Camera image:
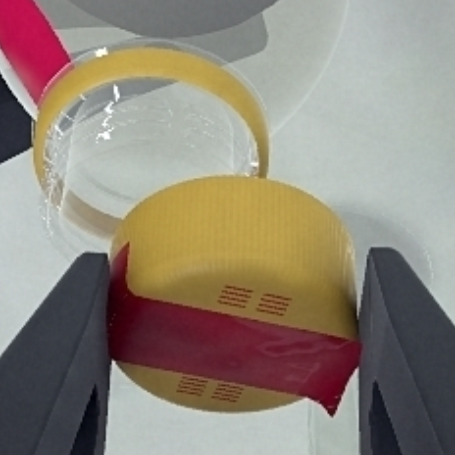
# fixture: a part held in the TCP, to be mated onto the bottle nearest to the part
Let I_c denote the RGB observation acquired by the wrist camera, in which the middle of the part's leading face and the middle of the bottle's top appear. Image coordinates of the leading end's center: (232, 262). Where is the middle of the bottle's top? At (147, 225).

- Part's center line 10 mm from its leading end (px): (231, 327)
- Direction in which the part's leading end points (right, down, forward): [0.00, -0.73, 0.69]
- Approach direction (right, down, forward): [-0.01, -0.68, 0.73]
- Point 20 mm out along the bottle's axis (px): (138, 348)
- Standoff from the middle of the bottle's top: 4.7 mm
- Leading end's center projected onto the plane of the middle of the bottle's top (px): (232, 235)
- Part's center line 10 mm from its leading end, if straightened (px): (232, 323)
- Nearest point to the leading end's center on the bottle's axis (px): (145, 251)
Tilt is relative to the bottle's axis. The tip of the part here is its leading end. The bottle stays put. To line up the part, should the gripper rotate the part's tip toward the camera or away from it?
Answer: Rotate the tip 4° away from the camera.
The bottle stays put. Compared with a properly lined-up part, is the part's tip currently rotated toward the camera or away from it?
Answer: The tip is rotated 4° toward the camera.
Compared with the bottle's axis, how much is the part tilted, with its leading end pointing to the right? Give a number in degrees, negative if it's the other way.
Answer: 1
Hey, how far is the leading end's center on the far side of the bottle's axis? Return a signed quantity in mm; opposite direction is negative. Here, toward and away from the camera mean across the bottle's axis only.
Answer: 1.2
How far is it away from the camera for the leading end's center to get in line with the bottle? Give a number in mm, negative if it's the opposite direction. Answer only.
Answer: -1.2
